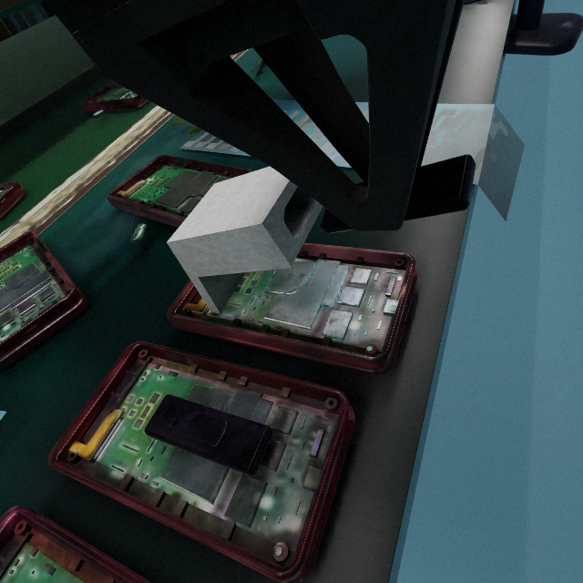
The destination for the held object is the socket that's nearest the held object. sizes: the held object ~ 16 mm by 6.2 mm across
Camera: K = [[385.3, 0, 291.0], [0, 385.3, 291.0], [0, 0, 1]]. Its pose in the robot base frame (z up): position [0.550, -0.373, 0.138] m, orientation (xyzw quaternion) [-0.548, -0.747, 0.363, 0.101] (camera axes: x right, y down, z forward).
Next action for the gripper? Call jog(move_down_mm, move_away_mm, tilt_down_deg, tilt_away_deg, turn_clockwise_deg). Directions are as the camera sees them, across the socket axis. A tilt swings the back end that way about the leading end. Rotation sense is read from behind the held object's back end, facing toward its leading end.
jog(-2.9, 1.0, 1, 5, 12)
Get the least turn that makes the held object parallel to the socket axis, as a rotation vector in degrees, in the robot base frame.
[-4, -1, 4]
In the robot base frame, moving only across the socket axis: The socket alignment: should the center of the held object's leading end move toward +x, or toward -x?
-x
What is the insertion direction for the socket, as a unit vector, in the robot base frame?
[0.00, -0.96, -0.26]
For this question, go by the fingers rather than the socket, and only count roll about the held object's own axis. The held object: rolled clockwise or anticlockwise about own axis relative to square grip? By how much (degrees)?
Anticlockwise, 6°
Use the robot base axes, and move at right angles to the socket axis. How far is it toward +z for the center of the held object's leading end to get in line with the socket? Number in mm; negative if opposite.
1.8
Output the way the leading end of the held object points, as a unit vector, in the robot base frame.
[-0.07, -0.94, -0.33]
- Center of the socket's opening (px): (299, 209)
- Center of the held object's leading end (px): (327, 212)
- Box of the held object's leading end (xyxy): [316, 188, 338, 236]
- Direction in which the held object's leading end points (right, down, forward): [-0.73, 0.04, 0.68]
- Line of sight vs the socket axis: 56°
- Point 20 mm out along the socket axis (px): (349, 198)
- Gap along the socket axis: 11.9 mm
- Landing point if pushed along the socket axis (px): (299, 217)
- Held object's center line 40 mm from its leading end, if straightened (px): (452, 187)
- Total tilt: 5°
